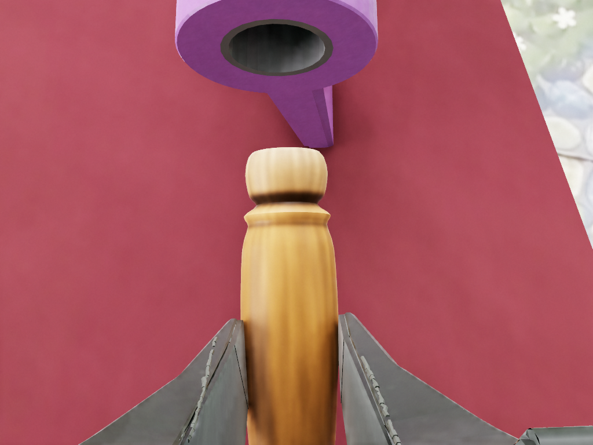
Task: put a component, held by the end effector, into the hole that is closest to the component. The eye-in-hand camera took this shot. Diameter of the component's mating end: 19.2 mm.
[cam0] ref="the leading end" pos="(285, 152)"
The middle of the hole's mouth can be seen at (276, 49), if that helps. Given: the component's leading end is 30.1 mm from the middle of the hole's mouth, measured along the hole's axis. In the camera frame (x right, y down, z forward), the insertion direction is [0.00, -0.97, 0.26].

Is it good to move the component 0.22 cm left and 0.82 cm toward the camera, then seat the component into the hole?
No. That move goes the wrong way. Tilt the component's back end 10° toward the camera, pivoting on its leading end. Move the component 0.22 cm left and 0.82 cm away from the camera. Then push it straight in.
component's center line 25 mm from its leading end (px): (287, 263)
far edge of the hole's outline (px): (277, 72)
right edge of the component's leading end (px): (323, 151)
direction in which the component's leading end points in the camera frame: [-0.02, -1.00, 0.09]
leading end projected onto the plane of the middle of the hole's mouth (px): (285, 32)
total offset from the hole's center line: 0.84 cm
